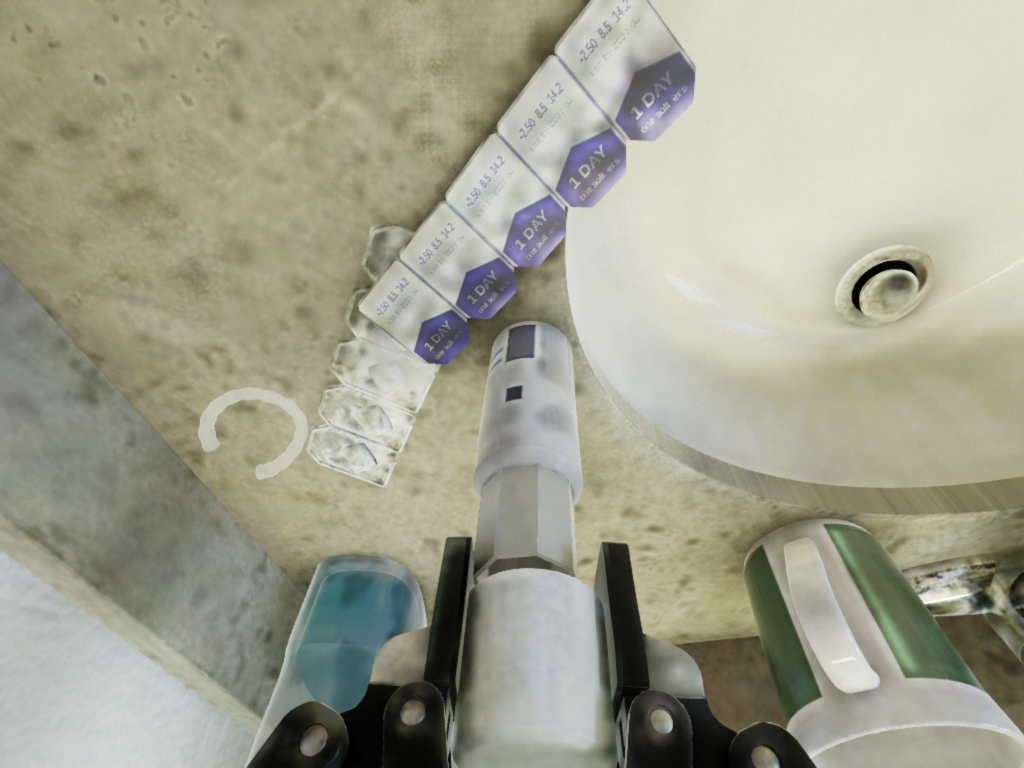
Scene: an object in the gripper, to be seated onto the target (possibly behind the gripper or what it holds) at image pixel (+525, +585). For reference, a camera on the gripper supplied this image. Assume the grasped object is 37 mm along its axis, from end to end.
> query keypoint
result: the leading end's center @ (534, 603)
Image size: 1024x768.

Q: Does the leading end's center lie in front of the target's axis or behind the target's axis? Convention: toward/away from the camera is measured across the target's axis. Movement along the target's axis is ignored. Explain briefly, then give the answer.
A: Leading end at (534, 603), target at (525, 585)
Gap along the axis ≈ 7.5 mm
Pushed straight on, it lands at (534, 578)
Its miss has a component of 7.7 px toward the viewer
Scale that way ≈ 2.16 px/mm
Offset = 7.7 / 2.16 = 3.6 mm
Final answer: In front
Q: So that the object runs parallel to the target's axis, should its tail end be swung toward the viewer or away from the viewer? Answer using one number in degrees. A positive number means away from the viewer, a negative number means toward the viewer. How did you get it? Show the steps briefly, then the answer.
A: Leading end at (534, 603)
30 mm back along its center line: (531, 733)
If it were straight, that would be at (532, 733)
The difference has a component of 0.8 px away from the viewer
At about 1.97 px/mm, that's 0.8 / 1.97 = 0.4 mm
Its tail end leans asin(0.4 / 30) = 1° that way, so its leading end points toward the viewer
Final answer: -1
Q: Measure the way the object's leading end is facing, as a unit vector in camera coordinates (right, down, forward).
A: [0.05, -0.60, 0.80]
